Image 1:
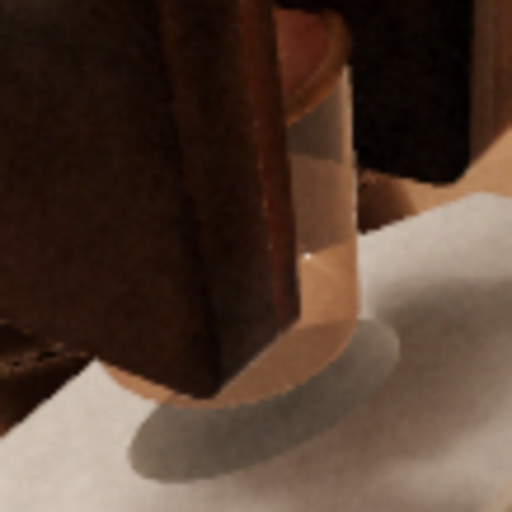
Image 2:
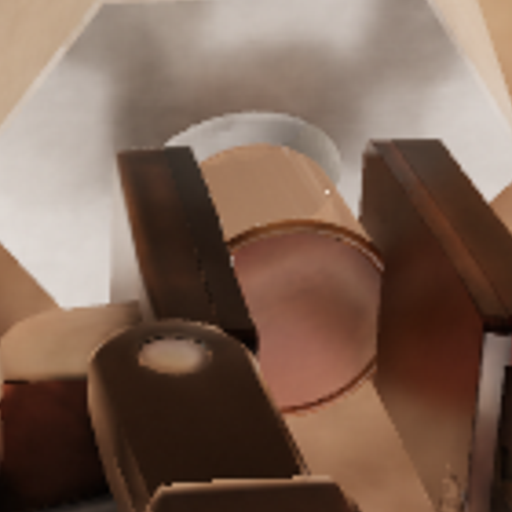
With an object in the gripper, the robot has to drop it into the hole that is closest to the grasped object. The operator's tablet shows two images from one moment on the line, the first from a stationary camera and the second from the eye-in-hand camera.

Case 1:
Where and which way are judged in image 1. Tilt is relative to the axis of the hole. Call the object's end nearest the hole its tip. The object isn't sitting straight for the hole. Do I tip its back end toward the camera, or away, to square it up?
Away
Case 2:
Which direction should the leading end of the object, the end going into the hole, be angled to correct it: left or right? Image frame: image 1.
right
